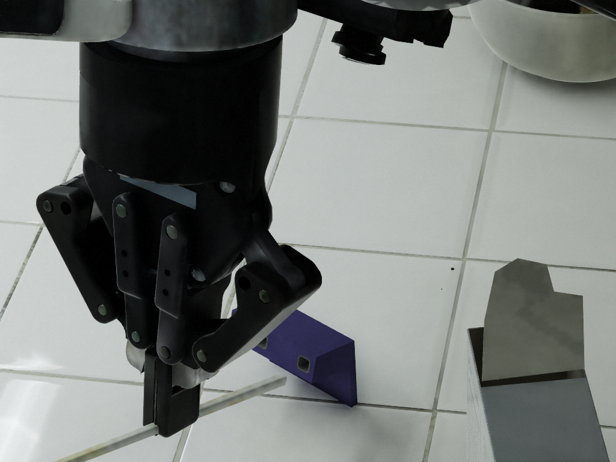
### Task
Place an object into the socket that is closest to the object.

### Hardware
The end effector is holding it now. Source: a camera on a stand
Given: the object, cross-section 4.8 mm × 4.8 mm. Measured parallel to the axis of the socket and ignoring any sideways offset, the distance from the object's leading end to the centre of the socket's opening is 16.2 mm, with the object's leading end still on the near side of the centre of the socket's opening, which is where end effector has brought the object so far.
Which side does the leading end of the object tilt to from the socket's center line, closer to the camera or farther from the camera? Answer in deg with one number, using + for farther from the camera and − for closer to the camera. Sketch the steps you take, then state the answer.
If it were straight, the object would be seen about 45° from end-on
It's seen about 39° from end-on
Its tail end leans 45 - 39 = 6° closer to the camera, so its leading end points farther from the camera
Answer: +6

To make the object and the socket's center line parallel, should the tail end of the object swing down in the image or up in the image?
Down

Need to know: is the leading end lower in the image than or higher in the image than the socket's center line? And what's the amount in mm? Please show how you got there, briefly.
Leading end at (281,379), socket at (303,364)
Gap along the axis ≈ 16.2 mm
Pushed straight in, it lands at (305,368)
Its miss has a component of 5.2 px down in the image
Scale that way ≈ 2.24 px/mm
Offset = 5.2 / 2.24 = 2.3 mm
Answer: Lower, 2.3 mm
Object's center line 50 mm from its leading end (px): (212,406)
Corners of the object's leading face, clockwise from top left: (278,372), (287,376), (285,386), (276,381)
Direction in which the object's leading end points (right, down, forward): [0.58, -0.17, 0.80]
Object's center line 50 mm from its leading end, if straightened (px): (204,413)
